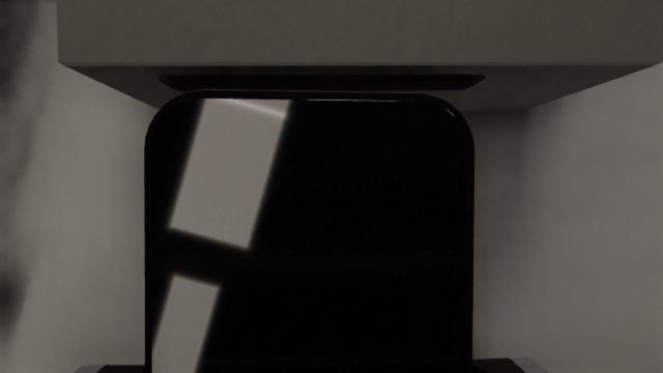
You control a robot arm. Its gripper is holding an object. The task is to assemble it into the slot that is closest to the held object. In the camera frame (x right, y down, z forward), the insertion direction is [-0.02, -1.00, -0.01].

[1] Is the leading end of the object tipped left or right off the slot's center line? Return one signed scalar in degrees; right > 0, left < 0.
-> 1

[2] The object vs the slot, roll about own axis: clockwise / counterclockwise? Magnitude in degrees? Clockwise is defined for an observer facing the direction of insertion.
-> 0°

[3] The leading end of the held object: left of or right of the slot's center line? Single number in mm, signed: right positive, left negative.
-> -2.7

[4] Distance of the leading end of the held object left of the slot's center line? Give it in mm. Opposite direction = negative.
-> 2.7

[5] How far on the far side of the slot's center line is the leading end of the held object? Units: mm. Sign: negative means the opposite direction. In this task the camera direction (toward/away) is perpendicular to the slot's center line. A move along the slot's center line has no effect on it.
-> -4.7

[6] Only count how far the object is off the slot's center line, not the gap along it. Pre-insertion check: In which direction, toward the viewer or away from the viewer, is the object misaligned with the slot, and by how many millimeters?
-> Toward the viewer, 4.7 mm

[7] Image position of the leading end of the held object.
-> x=313, y=93

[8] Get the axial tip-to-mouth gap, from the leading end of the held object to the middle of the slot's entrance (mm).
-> 3.6 mm

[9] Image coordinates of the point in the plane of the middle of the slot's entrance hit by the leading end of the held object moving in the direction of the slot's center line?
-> x=312, y=77
